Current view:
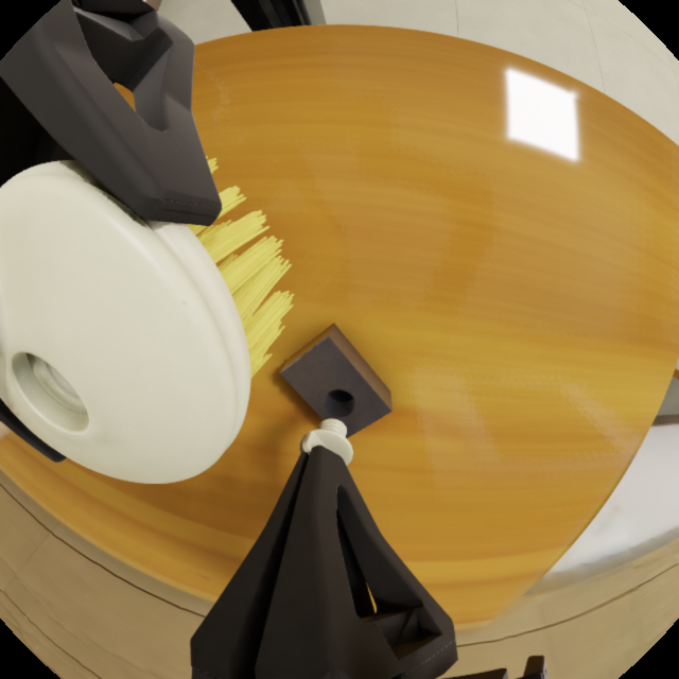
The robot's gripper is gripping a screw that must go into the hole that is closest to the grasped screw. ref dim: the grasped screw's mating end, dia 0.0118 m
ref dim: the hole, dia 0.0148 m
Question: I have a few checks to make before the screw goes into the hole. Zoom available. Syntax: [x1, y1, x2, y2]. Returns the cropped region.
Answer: [280, 350, 390, 460]
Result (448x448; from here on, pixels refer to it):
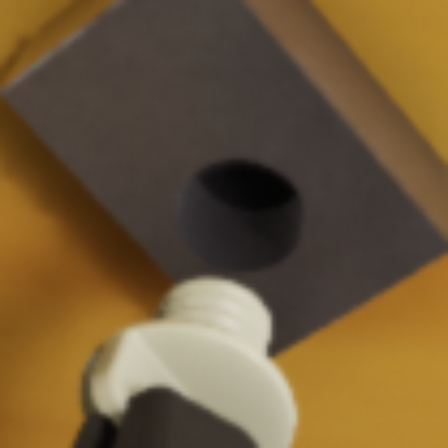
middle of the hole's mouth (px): [239, 217]
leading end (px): [217, 316]
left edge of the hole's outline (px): [175, 204]
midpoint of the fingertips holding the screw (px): [170, 417]
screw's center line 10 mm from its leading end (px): [198, 376]
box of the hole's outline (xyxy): [175, 160, 304, 271]
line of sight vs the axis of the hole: 32°
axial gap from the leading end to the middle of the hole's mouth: 1.70 cm
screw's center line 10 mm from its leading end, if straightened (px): [205, 376]
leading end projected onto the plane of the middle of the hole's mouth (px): [235, 230]
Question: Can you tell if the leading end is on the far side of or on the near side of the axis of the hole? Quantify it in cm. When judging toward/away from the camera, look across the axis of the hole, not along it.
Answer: 0.18 cm to the far side
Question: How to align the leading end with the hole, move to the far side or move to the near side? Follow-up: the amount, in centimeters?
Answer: 0.18 cm to the near side
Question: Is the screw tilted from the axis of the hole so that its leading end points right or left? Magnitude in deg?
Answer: 4° right
